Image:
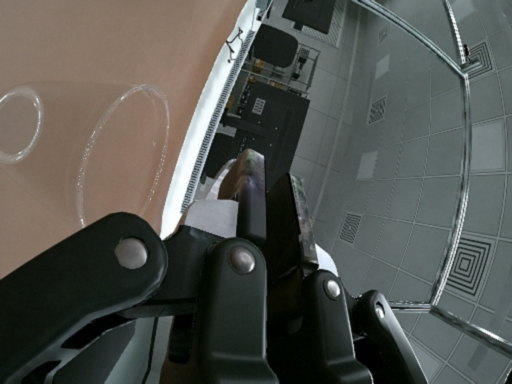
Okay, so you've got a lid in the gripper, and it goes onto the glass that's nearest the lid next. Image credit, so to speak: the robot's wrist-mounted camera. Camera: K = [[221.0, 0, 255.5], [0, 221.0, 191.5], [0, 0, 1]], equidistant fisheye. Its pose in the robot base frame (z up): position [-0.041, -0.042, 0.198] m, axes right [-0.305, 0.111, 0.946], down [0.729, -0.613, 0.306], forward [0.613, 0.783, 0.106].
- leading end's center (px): [195, 246]
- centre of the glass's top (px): [135, 169]
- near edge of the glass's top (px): [93, 137]
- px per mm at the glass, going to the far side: 0.7
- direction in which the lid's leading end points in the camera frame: [-0.86, -0.38, -0.33]
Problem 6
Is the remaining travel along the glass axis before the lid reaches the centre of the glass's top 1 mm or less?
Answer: no
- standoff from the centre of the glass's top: 4.8 cm
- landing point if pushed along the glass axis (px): [118, 217]
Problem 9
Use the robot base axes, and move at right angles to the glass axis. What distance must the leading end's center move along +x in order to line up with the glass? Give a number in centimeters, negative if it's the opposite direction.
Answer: -1.8
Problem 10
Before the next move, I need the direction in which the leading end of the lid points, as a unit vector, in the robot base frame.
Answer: [-0.22, -0.13, -0.97]
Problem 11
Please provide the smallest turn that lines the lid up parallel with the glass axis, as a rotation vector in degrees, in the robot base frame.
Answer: [7, -13, 0]
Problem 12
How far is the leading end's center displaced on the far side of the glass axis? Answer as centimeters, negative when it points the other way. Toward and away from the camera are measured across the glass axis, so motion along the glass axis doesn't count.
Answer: -0.1
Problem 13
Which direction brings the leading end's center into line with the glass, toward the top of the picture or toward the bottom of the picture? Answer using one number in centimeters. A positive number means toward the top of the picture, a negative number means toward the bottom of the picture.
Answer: 2.9
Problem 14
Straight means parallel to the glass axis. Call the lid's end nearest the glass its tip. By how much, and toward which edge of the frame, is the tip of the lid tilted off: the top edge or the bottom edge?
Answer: 3° toward the top edge
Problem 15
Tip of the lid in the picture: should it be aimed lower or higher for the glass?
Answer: lower
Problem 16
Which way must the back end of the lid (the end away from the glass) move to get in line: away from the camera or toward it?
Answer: Toward it
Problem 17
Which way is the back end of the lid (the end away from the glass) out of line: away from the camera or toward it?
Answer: Away from the camera
